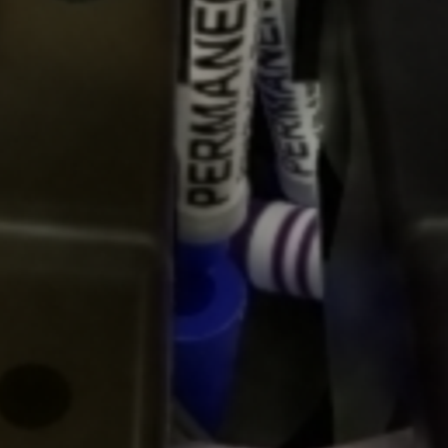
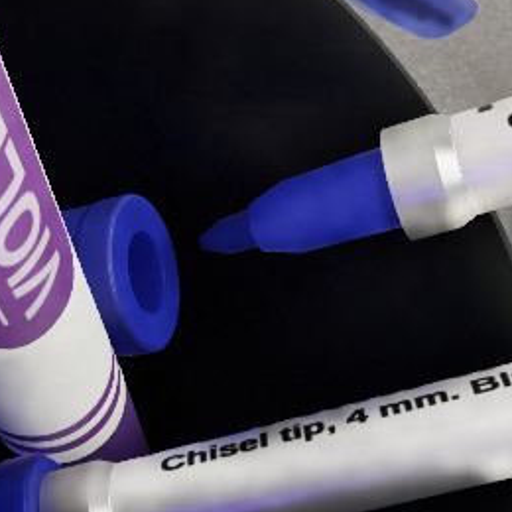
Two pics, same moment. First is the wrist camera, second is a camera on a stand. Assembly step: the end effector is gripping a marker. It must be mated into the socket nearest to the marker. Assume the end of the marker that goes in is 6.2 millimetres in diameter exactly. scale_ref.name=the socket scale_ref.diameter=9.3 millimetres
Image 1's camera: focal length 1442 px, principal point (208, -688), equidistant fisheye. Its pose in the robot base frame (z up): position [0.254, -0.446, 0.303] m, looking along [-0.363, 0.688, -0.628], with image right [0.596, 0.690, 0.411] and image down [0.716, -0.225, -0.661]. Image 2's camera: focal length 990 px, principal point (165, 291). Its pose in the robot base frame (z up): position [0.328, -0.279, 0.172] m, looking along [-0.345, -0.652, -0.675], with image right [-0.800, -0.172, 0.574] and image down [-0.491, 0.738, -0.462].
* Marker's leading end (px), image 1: (196, 274)
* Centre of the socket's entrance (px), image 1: (181, 289)
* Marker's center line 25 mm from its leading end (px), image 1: (201, 198)
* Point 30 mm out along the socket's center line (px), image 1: (189, 182)
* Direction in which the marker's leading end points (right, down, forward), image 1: [-0.03, 0.89, 0.45]
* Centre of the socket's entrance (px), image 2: (147, 272)
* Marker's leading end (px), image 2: (201, 243)
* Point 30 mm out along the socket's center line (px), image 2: (398, 229)
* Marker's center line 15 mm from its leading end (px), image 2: (326, 207)
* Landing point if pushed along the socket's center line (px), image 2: (138, 255)
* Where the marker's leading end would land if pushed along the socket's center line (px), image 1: (194, 300)

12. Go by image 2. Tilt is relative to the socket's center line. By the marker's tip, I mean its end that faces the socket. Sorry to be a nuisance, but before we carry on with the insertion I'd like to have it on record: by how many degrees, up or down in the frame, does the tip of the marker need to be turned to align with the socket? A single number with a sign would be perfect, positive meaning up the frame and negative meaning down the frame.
+6°

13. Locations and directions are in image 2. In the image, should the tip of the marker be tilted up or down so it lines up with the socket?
up

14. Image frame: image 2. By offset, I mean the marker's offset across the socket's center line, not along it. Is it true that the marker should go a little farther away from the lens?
Yes

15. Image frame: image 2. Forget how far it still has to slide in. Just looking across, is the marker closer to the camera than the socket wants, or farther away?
closer
